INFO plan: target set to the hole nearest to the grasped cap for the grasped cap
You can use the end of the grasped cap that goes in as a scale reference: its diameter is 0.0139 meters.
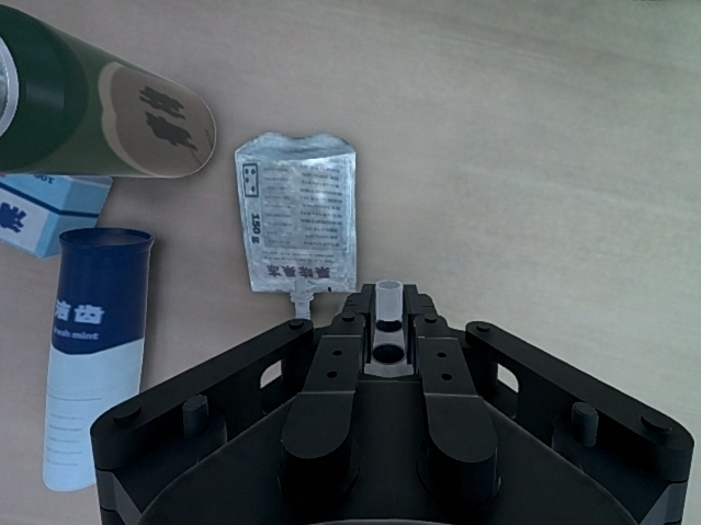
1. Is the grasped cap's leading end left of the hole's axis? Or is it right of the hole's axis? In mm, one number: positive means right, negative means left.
0.1
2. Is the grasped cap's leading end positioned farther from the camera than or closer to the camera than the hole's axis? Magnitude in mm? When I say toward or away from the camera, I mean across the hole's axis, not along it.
Closer, 3.7 mm
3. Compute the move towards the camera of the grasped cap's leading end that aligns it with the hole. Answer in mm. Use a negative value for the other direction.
-3.7
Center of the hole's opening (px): (388, 353)
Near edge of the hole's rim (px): (388, 363)
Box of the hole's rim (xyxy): [371, 344, 404, 363]
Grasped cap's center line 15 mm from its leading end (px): (389, 288)
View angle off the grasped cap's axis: 64.4 degrees
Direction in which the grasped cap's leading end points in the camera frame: [-0.01, 0.99, 0.12]
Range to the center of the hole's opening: 17.6 cm
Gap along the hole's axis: 22.9 mm
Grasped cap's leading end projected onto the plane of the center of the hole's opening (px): (388, 357)
